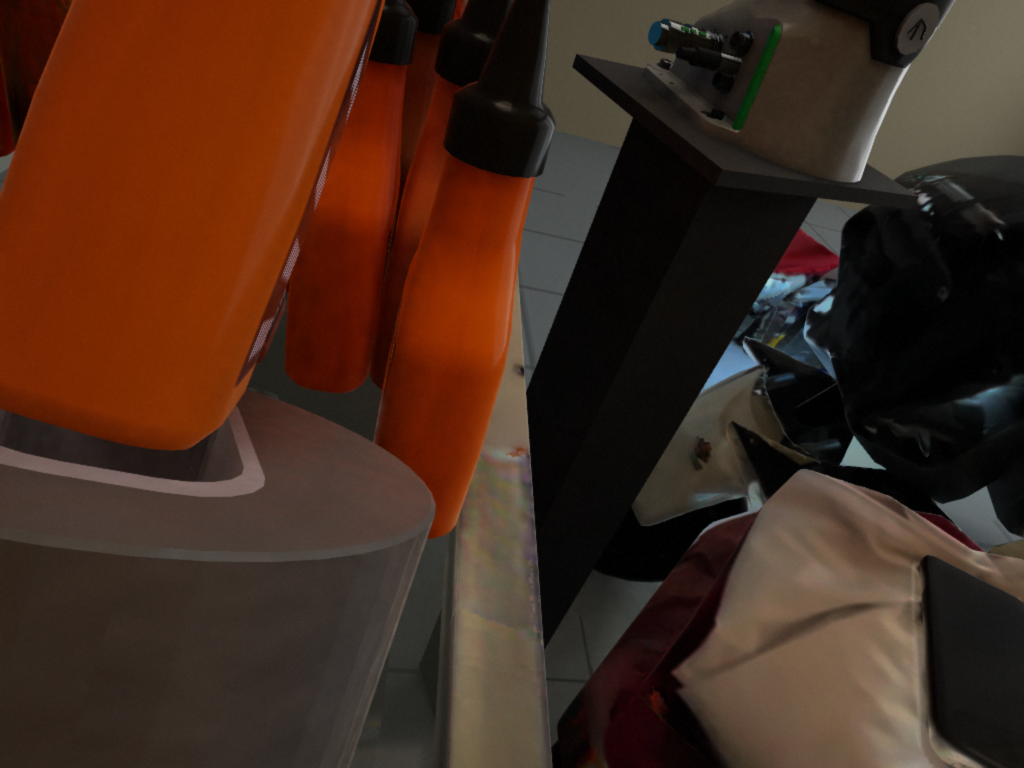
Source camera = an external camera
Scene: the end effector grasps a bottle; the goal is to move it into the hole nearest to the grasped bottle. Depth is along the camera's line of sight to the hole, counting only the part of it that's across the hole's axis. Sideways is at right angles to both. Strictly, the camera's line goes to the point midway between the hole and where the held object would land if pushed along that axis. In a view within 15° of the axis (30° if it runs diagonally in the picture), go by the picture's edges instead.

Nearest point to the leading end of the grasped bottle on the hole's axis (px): (127, 398)
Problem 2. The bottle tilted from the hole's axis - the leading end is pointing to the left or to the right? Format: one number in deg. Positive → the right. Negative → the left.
-2.8
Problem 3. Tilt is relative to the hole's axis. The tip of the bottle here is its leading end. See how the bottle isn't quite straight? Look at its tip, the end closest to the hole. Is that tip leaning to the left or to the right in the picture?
Left
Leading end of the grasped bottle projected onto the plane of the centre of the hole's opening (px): (118, 408)
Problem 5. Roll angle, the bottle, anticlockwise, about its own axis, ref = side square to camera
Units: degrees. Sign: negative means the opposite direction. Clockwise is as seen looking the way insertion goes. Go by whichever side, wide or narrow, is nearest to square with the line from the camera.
-10.1
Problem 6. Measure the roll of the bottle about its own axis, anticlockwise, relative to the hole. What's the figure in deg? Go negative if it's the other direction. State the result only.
-11.0
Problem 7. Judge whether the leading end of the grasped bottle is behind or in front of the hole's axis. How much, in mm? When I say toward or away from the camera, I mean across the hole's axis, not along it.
In front, 0.1 mm
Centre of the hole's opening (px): (123, 409)
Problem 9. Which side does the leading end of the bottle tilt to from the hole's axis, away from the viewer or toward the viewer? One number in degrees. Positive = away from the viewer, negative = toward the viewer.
-1.3
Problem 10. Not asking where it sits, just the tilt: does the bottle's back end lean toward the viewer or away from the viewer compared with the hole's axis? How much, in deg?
Away, 1.3°
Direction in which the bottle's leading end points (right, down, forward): [-0.35, 0.94, 0.01]
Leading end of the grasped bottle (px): (122, 397)
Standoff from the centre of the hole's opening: 1.8 mm
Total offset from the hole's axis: 0.7 mm
